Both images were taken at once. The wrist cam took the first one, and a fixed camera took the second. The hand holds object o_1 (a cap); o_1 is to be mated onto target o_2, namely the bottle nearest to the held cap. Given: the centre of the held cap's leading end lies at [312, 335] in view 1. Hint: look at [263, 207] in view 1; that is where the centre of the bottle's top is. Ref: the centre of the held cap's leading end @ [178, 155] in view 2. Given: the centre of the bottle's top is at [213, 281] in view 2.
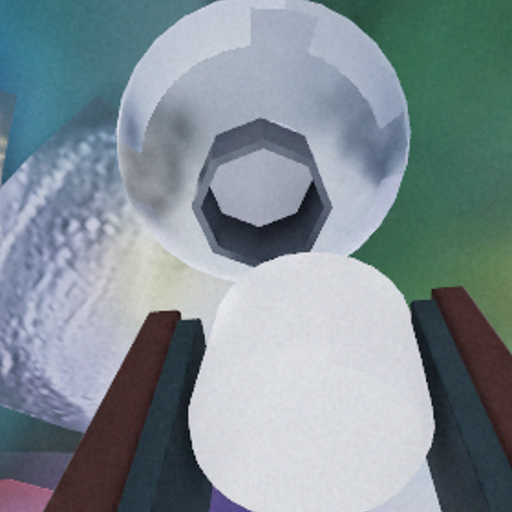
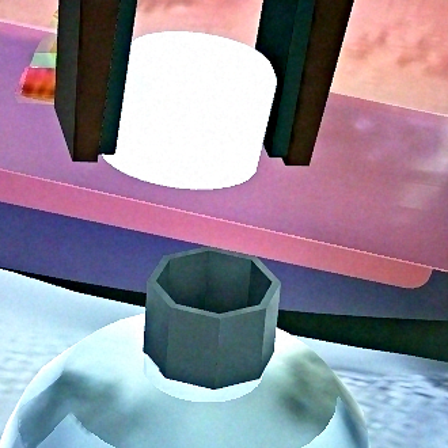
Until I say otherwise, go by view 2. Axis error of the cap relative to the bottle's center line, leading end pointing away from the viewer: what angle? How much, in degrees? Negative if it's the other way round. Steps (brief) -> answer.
If it were straight, the cap would be seen about 60° from end-on
It's seen about 67° from end-on
Its tail end leans 67 - 60 = 7° away from the viewer, so its leading end points toward the viewer
Final answer: -7
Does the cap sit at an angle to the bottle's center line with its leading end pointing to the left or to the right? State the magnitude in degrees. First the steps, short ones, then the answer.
Leading end at [178, 155]
10 mm back along its center line: [186, 103]
If it were straight, that would be at [182, 105]
The difference has a component of 3.7 px to the right
At about 5.76 px/mm, that's 3.7 / 5.76 = 0.6 mm
Its tail end leans asin(0.6 / 10) = 3° that way, so its leading end points to the left
Final answer: left, 3 degrees
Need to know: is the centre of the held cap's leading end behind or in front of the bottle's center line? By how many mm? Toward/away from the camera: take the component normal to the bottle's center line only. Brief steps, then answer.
View 2: leading end at [178, 155], bottle at [213, 281]
View 1: leading end at [312, 335], bottle at [263, 207]
Let g be the gap along the axis, d the offset away from view 2's camera, and s the offset to the right in view 2
s ≈ -7.8 mm
In view 2 it looks 21.6 mm out along the axis: 0.84 g + 0.54 d + 0.01 s = 21.6
In view 1 it looks 18.7 mm out along the axis: 0.39 g + 0.9 d - 0.2 s = 18.7
Solving: g = 18.8 mm, d = 10.9 mm
Final answer: behind, 10.9 mm
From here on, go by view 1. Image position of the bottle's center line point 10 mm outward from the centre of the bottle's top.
[265, 233]
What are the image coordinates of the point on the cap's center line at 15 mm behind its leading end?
[317, 425]
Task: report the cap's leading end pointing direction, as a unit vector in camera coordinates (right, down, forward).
[0.02, -0.41, 0.91]
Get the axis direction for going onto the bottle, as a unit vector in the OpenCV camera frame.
[-0.06, -0.31, 0.95]
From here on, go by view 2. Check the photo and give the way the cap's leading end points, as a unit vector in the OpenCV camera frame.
[-0.14, 0.89, 0.44]
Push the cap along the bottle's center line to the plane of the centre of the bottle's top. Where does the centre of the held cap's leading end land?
[172, 246]
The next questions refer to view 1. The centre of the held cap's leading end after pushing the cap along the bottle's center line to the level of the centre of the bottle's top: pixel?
[299, 268]
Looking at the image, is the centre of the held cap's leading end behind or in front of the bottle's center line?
behind
